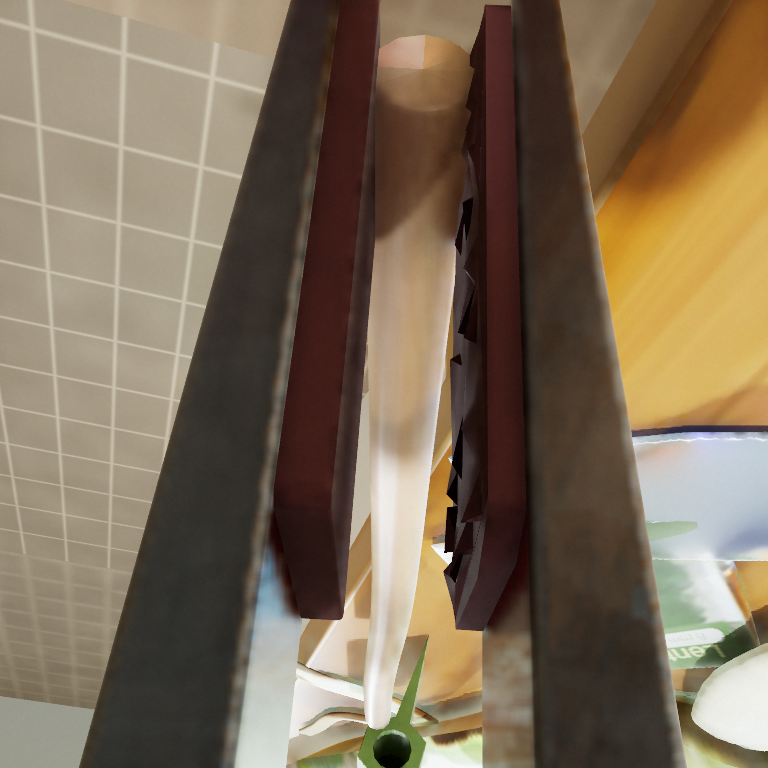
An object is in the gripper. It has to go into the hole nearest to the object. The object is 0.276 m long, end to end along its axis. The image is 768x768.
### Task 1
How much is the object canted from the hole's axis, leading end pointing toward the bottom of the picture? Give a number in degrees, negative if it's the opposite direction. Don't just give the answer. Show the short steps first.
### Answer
Leading end at (377, 716)
50 mm back along its center line: (379, 685)
If it were straight, that would be at (380, 669)
The difference has a component of 16.3 px toward the bottom of the picture
At about 3.32 px/mm, that's 16.3 / 3.32 = 4.9 mm
Its tail end leans asin(4.9 / 50) = 6° that way, so its leading end points toward the top of the picture
Final answer: -6
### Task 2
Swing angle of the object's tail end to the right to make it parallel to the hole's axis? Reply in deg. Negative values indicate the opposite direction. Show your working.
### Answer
Leading end at (377, 716)
50 mm back along its center line: (379, 685)
If it were straight, that would be at (380, 669)
The difference has a component of 0.4 px to the left
At about 3.3 px/mm, that's 0.4 / 3.3 = 0.1 mm
Its tail end leans asin(0.1 / 50) = 0° that way
Final answer: 0
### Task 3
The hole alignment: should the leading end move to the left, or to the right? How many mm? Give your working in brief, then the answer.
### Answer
Leading end at (377, 716), hole at (392, 749)
Gap along the axis ≈ 23.0 mm
Pushed straight in, it lands at (376, 733)
Its miss has a component of 15.3 px to the left
Scale that way ≈ 2.7 px/mm
Offset = 15.3 / 2.7 = 5.7 mm
Final answer: 5.7 mm right
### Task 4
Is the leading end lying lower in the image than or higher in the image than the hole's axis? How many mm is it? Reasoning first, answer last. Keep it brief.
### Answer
Leading end at (377, 716), hole at (392, 749)
Gap along the axis ≈ 23.0 mm
Pushed straight in, it lands at (376, 733)
Its miss has a component of 15.3 px toward the top of the picture
Scale that way ≈ 2.83 px/mm
Offset = 15.3 / 2.83 = 5.4 mm
Final answer: 5.4 mm higher
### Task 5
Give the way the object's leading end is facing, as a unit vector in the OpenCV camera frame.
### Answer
[-0.02, 0.51, 0.86]
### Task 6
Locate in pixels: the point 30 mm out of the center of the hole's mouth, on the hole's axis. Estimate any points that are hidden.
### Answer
(394, 726)
